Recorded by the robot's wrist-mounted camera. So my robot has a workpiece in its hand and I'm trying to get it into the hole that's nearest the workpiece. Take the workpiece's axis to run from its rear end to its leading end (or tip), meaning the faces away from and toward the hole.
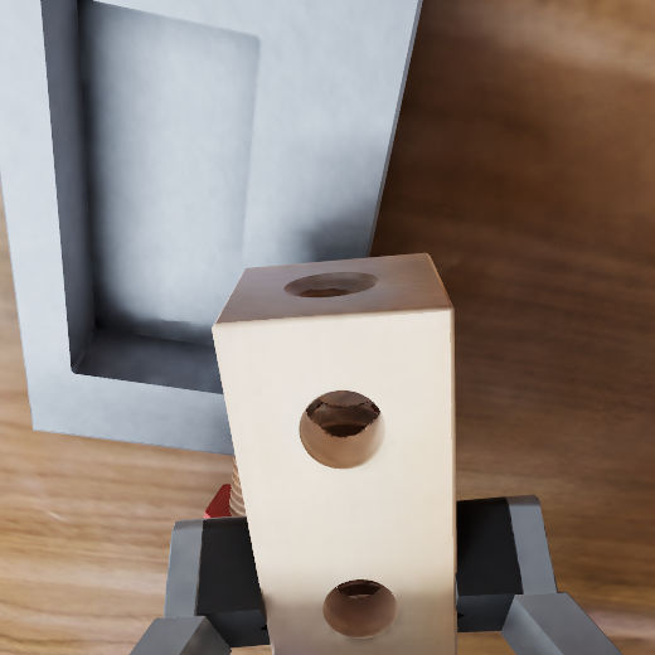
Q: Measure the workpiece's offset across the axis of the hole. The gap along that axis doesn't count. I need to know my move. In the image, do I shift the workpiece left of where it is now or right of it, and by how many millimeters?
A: Left of it, 39 mm
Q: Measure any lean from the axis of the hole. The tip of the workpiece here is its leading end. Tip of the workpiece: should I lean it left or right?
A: Left.
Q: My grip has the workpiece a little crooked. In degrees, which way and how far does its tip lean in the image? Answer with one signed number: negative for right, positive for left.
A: -4°
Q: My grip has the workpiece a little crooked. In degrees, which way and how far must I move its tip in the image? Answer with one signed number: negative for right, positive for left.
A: 4°
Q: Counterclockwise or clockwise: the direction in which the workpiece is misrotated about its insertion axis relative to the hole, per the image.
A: counterclockwise
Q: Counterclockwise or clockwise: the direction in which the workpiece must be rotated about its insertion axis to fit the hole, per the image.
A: clockwise
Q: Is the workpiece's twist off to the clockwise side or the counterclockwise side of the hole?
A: counterclockwise
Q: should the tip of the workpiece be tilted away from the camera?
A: no
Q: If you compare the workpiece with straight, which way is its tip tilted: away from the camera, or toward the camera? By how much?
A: Away from the camera, 10 degrees
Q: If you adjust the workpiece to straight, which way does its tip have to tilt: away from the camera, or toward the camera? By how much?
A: Toward the camera, 10 degrees
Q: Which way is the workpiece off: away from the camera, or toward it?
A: away
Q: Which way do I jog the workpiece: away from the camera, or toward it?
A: toward
